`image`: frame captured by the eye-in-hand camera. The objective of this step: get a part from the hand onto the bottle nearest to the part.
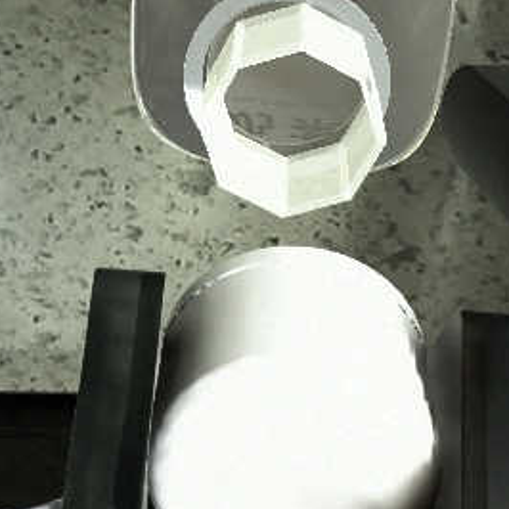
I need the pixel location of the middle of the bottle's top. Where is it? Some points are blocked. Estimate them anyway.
(293, 133)

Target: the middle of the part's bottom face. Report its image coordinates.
(293, 359)

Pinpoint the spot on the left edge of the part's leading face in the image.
(160, 361)

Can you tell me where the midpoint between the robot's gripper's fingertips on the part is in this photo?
(300, 315)

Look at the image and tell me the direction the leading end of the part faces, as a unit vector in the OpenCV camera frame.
[0.01, -0.48, 0.88]

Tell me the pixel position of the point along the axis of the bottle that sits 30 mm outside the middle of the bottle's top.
(295, 230)

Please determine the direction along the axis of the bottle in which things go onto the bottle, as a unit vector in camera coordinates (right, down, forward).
[0.01, -0.47, 0.88]

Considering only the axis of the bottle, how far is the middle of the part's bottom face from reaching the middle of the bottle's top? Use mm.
35.2 mm

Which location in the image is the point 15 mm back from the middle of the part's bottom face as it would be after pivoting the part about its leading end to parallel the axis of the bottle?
(295, 436)

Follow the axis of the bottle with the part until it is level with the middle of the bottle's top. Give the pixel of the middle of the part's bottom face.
(291, 226)

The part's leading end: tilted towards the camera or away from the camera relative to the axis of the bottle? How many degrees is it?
1° towards

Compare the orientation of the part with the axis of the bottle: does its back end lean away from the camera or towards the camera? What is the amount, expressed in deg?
1° away

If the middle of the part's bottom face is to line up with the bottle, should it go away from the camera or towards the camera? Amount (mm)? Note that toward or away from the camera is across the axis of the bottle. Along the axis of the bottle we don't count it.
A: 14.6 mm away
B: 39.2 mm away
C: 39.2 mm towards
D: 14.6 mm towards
D

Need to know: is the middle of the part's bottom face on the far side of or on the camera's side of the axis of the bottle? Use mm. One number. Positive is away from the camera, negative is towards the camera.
14.6

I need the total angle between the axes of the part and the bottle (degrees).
1
